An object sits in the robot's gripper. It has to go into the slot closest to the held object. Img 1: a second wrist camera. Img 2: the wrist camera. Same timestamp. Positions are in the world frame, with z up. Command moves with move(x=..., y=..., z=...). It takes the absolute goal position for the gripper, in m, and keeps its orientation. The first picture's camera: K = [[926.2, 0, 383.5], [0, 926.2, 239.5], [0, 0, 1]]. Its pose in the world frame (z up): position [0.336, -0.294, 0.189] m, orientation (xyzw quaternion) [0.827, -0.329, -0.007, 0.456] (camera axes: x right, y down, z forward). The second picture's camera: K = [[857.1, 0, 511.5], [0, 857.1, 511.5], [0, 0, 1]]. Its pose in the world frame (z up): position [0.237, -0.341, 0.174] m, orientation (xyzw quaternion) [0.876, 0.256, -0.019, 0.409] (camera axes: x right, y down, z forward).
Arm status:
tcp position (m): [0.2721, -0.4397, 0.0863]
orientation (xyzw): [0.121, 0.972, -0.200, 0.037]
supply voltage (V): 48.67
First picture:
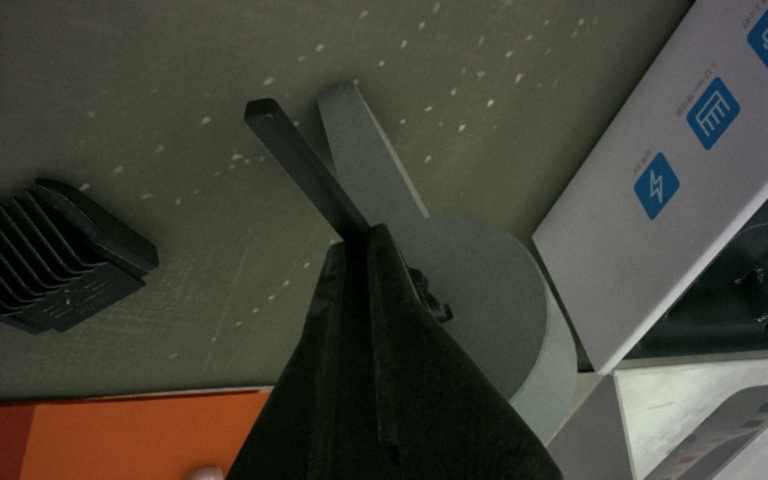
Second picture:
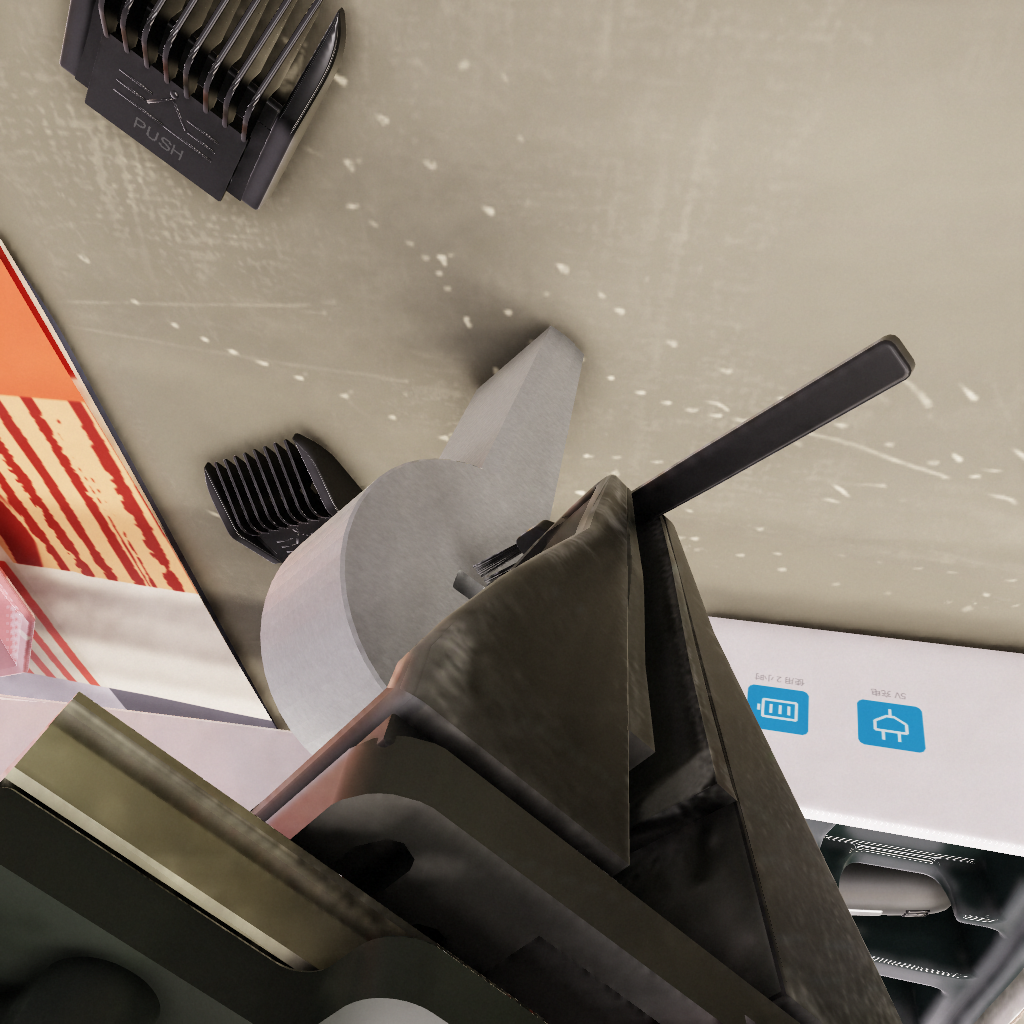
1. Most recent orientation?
[0.121, 0.972, -0.200, 0.037]
